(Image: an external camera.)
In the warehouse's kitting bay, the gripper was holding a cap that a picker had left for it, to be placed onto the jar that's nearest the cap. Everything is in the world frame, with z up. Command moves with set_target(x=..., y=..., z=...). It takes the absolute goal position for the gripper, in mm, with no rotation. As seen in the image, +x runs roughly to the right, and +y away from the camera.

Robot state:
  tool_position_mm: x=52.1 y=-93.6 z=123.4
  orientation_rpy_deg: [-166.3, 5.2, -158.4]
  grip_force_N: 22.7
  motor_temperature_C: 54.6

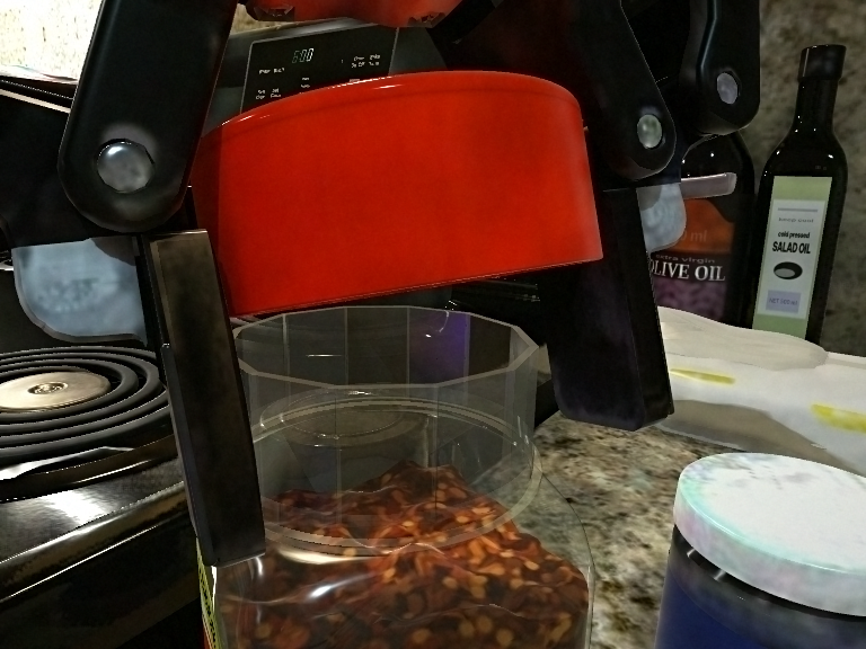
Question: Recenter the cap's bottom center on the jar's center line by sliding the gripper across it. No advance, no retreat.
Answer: set_target(x=47.7, y=-87.2, z=123.4)
